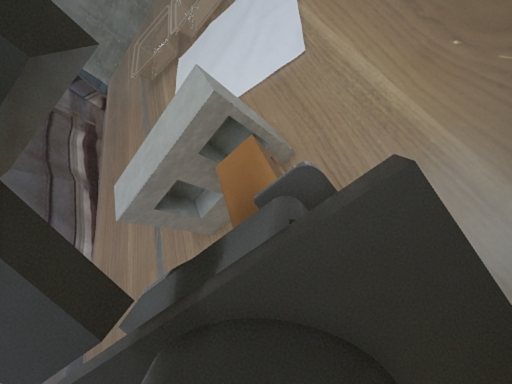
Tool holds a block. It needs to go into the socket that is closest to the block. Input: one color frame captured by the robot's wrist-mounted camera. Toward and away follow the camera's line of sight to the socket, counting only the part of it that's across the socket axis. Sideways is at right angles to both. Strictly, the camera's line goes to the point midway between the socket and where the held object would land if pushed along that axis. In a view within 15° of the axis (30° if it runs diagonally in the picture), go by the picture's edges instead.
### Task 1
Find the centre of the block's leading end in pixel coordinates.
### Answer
(253, 168)
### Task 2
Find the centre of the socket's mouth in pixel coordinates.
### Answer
(236, 148)
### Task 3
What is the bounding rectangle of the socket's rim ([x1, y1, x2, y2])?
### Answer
[197, 115, 270, 174]
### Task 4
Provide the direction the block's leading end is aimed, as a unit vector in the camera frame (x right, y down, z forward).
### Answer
[-0.30, -0.66, 0.69]
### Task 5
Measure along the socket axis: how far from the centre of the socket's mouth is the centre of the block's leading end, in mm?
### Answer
20.4 mm
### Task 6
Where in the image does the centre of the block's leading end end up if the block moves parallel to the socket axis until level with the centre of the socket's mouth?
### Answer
(244, 153)
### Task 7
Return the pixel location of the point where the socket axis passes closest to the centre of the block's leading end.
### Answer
(245, 163)
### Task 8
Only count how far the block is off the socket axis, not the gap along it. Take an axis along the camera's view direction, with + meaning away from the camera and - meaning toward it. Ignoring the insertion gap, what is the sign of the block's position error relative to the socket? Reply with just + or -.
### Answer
+
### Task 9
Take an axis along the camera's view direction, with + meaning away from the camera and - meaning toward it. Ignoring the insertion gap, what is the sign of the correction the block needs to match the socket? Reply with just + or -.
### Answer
-
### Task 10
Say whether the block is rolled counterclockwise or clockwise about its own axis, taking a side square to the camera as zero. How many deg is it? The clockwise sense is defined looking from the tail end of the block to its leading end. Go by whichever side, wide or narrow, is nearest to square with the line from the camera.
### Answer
18° counterclockwise
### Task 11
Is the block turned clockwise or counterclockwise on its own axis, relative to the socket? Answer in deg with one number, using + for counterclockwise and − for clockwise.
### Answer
-7
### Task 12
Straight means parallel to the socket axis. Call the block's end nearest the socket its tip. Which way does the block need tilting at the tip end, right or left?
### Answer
Left
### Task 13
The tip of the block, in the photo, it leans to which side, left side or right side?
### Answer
right
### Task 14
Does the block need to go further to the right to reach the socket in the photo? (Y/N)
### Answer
N
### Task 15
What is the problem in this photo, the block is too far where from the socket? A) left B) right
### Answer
B
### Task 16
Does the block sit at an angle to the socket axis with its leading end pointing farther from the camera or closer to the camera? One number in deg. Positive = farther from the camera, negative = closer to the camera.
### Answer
8
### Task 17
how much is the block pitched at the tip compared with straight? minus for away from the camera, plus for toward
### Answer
-8°
